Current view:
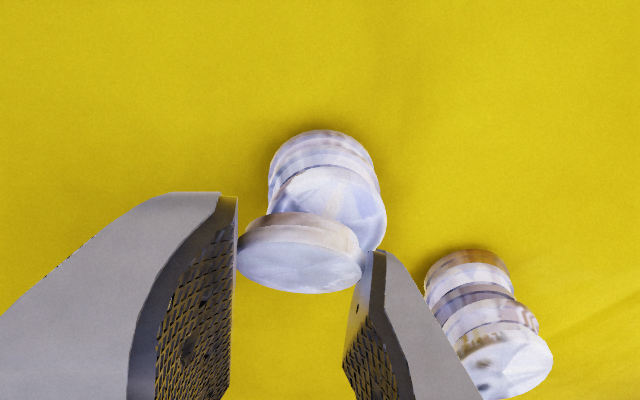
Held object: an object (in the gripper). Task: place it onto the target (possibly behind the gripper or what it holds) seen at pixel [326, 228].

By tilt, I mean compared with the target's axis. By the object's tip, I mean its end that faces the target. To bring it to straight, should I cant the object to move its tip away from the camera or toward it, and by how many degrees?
Tip away from the camera, 23°

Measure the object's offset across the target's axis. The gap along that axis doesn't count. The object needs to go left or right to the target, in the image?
Right

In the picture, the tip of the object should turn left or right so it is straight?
left

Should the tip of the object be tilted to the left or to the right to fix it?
The tip should be tilted to the left.

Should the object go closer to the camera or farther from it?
Farther

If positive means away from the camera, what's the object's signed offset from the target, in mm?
-1.0 mm
